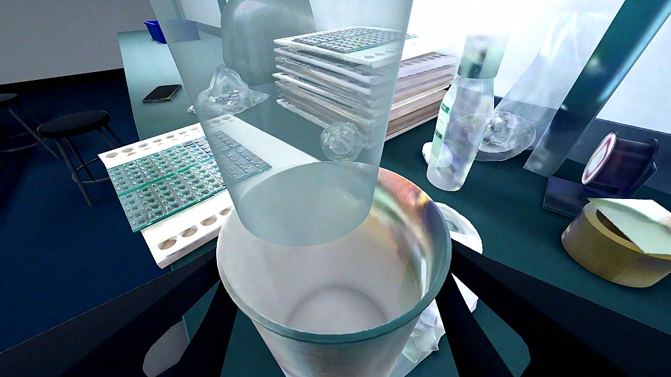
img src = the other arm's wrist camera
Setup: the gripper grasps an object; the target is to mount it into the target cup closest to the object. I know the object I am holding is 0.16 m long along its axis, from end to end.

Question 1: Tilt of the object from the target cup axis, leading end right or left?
Left

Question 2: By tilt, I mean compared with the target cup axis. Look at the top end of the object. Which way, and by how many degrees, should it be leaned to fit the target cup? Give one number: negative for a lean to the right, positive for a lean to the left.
+2°

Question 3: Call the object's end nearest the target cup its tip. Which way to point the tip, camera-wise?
Away from the camera.

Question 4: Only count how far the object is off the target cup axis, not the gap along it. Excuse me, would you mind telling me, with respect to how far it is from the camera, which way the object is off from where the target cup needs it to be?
Too far from the camera

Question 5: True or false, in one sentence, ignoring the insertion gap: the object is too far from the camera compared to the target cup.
True, it is too far from the camera.
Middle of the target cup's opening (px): [333, 219]
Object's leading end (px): [306, 195]
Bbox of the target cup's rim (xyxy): [222, 163, 446, 332]
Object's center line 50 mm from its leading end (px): [293, 54]
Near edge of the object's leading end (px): [307, 246]
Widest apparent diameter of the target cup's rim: 224 px
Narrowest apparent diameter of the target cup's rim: 169 px
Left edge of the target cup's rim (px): [225, 230]
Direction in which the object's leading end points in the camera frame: [0.00, 0.81, 0.59]
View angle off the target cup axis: 44°
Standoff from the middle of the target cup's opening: 7.3 mm
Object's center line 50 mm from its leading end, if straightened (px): [288, 55]
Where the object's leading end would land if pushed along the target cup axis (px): [307, 209]
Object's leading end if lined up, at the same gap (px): [333, 206]
